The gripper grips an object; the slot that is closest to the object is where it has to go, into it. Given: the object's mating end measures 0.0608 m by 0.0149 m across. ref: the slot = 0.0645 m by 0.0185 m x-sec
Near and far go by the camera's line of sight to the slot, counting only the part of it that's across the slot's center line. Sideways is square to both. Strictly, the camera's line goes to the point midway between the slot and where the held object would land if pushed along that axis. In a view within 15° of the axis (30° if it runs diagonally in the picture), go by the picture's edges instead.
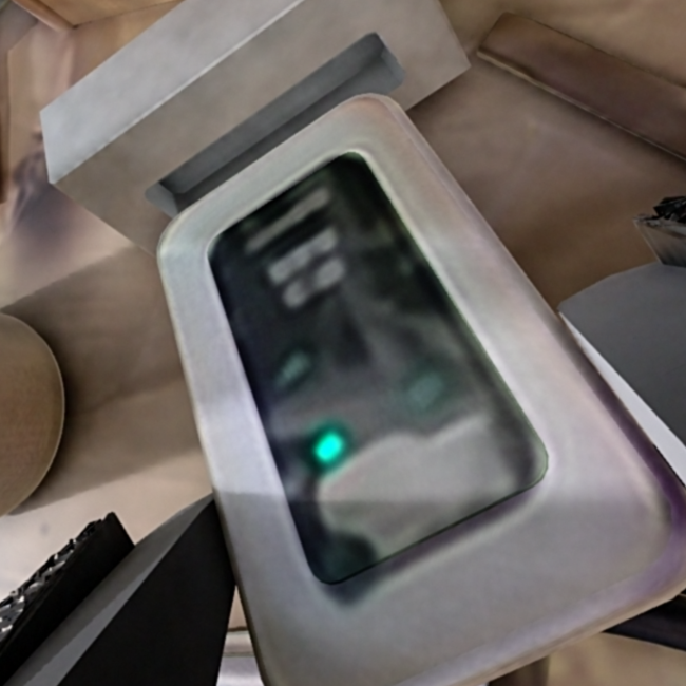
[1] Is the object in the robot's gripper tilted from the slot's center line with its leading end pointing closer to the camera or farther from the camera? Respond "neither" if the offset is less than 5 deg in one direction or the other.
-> neither

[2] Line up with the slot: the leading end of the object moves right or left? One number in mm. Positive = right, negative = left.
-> 4

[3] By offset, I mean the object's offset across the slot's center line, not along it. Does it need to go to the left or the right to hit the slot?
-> right

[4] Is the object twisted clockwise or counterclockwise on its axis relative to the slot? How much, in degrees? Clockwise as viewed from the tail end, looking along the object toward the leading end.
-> 0 deg

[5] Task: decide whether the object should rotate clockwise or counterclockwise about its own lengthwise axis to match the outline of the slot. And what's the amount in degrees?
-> 0 deg
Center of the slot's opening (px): [273, 136]
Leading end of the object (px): [272, 172]
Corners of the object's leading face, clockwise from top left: [163, 220], [354, 87], [382, 125], [199, 248]
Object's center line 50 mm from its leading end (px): [358, 360]
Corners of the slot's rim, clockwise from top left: [140, 193], [377, 26], [409, 79], [186, 230]
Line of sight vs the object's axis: 46 deg
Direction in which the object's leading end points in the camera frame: [-0.26, -0.67, 0.69]
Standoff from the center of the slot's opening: 10 mm
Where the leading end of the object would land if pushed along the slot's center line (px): [259, 144]
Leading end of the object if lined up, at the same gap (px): [287, 165]
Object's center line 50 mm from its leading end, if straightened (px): [359, 362]
